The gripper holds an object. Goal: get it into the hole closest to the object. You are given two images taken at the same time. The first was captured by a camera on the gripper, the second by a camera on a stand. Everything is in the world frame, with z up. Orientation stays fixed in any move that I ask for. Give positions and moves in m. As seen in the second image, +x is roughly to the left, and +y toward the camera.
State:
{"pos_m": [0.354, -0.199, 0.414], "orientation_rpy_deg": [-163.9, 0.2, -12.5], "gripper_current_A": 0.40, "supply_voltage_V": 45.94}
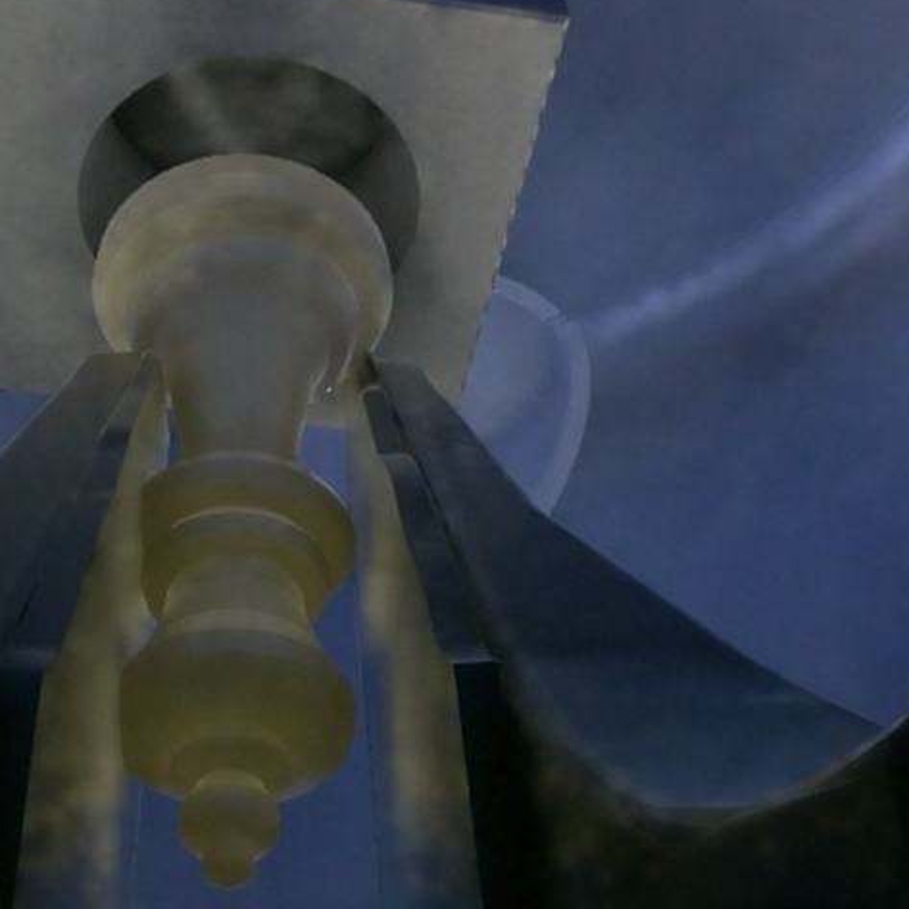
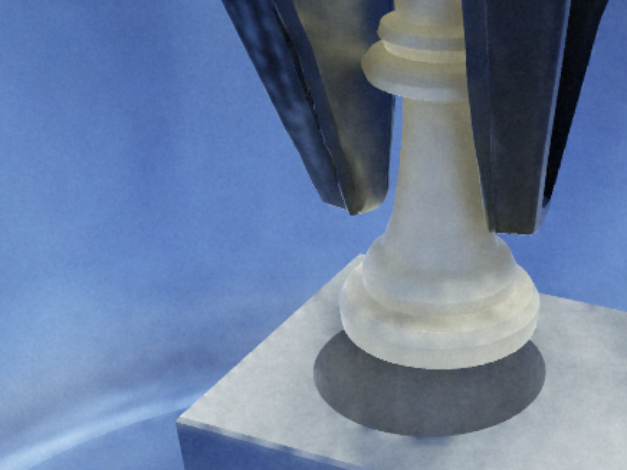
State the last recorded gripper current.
0.40 A

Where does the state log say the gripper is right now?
[0.354, -0.199, 0.414]
